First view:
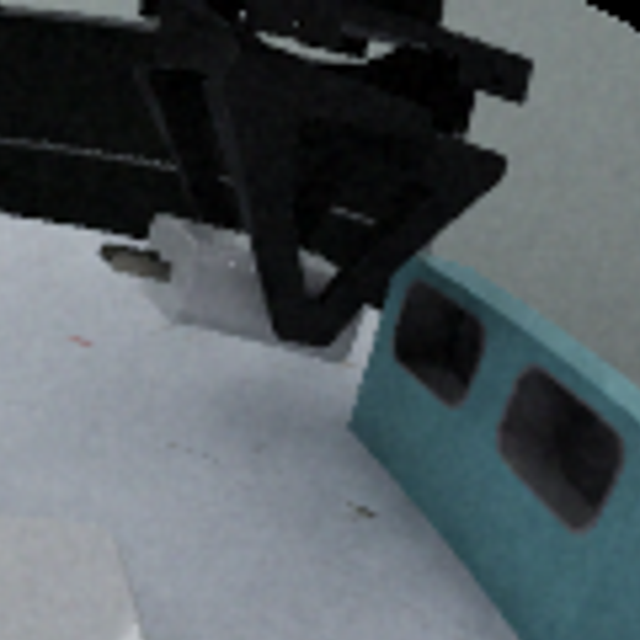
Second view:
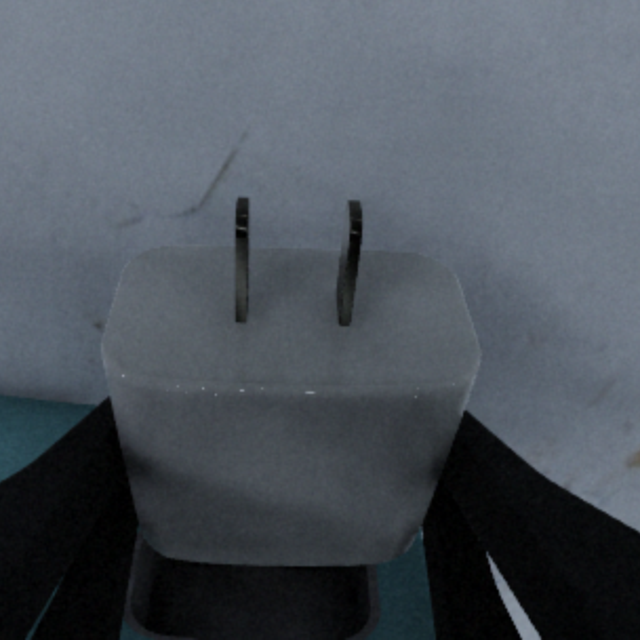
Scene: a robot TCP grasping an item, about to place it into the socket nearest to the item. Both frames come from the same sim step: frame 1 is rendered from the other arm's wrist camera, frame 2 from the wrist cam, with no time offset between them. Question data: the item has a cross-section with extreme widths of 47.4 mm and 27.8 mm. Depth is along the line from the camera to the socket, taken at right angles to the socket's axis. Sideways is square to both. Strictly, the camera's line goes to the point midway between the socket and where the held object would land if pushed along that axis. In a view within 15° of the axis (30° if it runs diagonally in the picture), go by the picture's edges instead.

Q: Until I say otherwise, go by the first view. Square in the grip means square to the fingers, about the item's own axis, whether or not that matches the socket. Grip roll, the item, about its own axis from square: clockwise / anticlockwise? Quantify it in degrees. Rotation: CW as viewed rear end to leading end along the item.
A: 0°

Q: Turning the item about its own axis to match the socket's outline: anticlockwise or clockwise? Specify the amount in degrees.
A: 1° clockwise

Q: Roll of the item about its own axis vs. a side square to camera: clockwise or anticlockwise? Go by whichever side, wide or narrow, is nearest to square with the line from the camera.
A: Clockwise

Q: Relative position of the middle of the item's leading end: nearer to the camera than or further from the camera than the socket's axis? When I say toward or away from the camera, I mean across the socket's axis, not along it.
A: Further

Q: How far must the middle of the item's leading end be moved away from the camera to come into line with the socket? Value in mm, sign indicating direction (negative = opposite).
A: -5.3

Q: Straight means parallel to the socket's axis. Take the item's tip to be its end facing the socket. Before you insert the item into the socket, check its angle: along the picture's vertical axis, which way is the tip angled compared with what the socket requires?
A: Down

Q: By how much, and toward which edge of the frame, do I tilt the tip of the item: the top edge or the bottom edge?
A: 4° toward the top edge

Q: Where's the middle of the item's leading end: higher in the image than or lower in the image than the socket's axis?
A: Higher

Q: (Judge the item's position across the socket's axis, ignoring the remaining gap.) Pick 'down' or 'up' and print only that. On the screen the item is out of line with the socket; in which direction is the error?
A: up
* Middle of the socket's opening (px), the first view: [435, 341]
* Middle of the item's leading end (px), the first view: [330, 309]
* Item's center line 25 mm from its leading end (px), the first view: [247, 285]
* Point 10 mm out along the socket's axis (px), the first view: [404, 332]
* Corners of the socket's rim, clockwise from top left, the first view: [412, 275], [488, 329], [457, 414], [389, 353]
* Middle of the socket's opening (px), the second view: [251, 581]
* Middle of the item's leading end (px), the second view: [279, 503]
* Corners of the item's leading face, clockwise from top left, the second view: [157, 438], [400, 444], [418, 566], [138, 561]
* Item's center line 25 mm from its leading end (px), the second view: [285, 420]
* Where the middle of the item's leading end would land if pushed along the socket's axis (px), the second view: [277, 582]
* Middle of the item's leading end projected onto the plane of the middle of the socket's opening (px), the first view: [427, 335]
